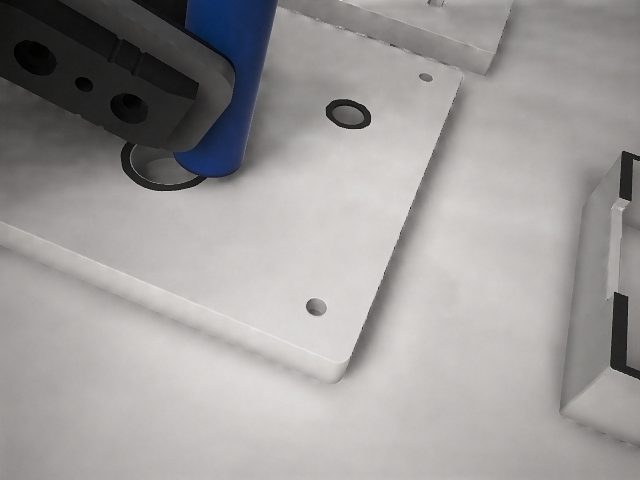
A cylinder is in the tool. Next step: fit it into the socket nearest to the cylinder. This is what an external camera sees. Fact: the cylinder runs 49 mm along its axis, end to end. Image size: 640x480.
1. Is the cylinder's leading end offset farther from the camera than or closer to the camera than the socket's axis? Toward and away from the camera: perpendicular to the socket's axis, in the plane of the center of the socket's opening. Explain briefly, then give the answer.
Lower end at (208, 154), socket at (169, 157)
Gap along the axis ≈ 2.6 mm
Pushed straight in, it lands at (208, 162)
Its miss has a component of 4.6 px closer to the camera
Scale that way ≈ 2.98 px/mm
Offset = 4.6 / 2.98 = 1.5 mm
Answer: Closer

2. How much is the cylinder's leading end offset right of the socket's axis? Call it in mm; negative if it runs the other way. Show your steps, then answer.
Lower end at (208, 154), socket at (169, 157)
Gap along the axis ≈ 2.6 mm
Pushed straight in, it lands at (208, 162)
Its miss has a component of 38.9 px right
Scale that way ≈ 4.42 px/mm
Offset = 38.9 / 4.42 = 8.8 mm
Answer: 8.8

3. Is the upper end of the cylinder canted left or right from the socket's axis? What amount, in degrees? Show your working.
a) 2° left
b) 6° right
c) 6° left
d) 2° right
Lower end at (208, 154)
30 mm back along its center line: (226, 39)
If it were straight, that would be at (211, 38)
The difference has a component of 15.6 px right
At about 5.28 px/mm, that's 15.6 / 5.28 = 3.0 mm
Its upper end leans asin(3.0 / 30) = 6° that way, so its lower end points left
Answer: b

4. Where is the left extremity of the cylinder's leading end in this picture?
(172, 151)

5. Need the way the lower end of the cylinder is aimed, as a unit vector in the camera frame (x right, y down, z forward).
[-0.25, 0.63, 0.73]

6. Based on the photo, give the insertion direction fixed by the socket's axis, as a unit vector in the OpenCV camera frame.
[-0.16, 0.64, 0.76]

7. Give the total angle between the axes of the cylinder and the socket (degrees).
6°
